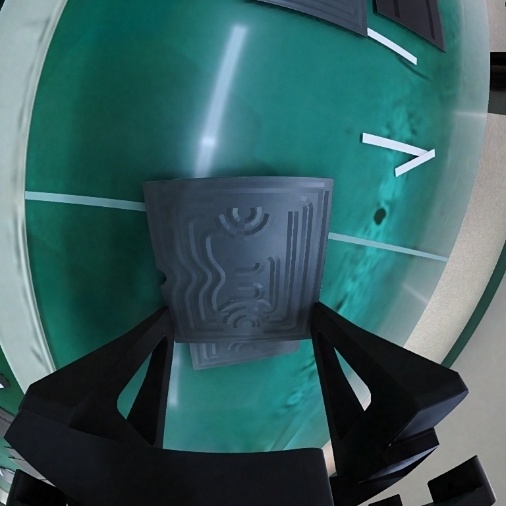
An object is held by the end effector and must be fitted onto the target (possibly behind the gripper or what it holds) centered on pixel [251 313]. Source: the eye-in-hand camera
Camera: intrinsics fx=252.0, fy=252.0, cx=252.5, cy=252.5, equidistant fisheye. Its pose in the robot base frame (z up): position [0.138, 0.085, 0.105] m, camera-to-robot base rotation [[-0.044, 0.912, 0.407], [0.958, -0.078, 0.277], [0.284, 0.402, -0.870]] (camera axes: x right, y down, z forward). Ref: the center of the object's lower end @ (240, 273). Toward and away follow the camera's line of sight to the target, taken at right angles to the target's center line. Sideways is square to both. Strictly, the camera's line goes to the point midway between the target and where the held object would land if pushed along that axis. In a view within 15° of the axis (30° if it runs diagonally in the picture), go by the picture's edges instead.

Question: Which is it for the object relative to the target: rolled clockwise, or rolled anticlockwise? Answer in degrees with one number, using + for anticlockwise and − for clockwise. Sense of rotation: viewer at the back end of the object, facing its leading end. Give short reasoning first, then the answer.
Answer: Across its leading end, its midline runs from (159, 275) to (322, 270)
Matched to the target, that would run from (158, 271) to (321, 274)
So it's rolled about 3° anticlockwise
So: 3
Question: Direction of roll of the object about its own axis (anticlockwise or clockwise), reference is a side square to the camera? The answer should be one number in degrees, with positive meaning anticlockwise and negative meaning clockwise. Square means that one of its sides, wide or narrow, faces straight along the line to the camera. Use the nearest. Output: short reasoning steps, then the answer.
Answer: Across its leading end, its midline runs from (159, 275) to (322, 270)
Square to the camera, that would run from (159, 273) to (321, 272)
So it's rolled about 1° anticlockwise
So: 1
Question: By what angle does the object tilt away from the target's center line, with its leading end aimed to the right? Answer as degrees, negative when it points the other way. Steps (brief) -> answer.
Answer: Leading end at (240, 273)
10 mm back along its center line: (240, 287)
If it were straight, that would be at (246, 286)
The difference has a component of 6.3 px to the left
At about 2.64 px/mm, that's 6.3 / 2.64 = 2.4 mm
Its back end leans asin(2.4 / 10) = 14° that way, so its leading end points to the right
So: 14
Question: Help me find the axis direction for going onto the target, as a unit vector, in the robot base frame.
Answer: [0.00, 0.00, -1.00]
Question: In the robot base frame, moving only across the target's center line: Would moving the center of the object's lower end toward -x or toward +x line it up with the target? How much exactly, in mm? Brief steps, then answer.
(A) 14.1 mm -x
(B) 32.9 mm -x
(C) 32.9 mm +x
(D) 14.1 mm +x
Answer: Move to the right ≈ -3.7 mm, along [-0.39, 0.92, 0.00]
Move further from the camera ≈ 34.2 mm, along [0.92, 0.39, 0.00]
x: -3.7 × -0.39 + 34.2 × 0.92 = 32.9 mm
So: C
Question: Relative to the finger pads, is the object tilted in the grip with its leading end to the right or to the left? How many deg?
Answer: Unclear from this view: somewhere between 31 deg left and 16 deg right. A closer look or another angle would help.
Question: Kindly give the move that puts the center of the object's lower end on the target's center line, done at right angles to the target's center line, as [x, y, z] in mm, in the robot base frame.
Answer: [32.9, 9.9, 0.0]
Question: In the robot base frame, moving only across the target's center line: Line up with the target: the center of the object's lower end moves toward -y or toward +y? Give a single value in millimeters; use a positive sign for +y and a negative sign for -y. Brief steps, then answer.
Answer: Move to the right ≈ -3.7 mm, along [-0.39, 0.92, 0.00]
Move further from the camera ≈ 34.2 mm, along [0.92, 0.39, 0.00]
y: -3.7 × 0.92 + 34.2 × 0.39 = 9.9 mm
So: 9.9
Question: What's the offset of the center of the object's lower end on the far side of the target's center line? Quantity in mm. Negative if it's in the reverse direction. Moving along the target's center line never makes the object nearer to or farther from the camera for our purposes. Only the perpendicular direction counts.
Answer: -34.2
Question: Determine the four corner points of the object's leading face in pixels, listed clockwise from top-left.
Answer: (143, 181), (332, 177), (310, 336), (175, 340)
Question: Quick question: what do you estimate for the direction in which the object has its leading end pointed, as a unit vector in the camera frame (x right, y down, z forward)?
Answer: [-0.05, -0.45, 0.89]
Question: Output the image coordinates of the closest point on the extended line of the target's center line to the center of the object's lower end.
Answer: (258, 330)
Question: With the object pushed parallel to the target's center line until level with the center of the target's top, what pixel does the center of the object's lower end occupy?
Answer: (233, 259)
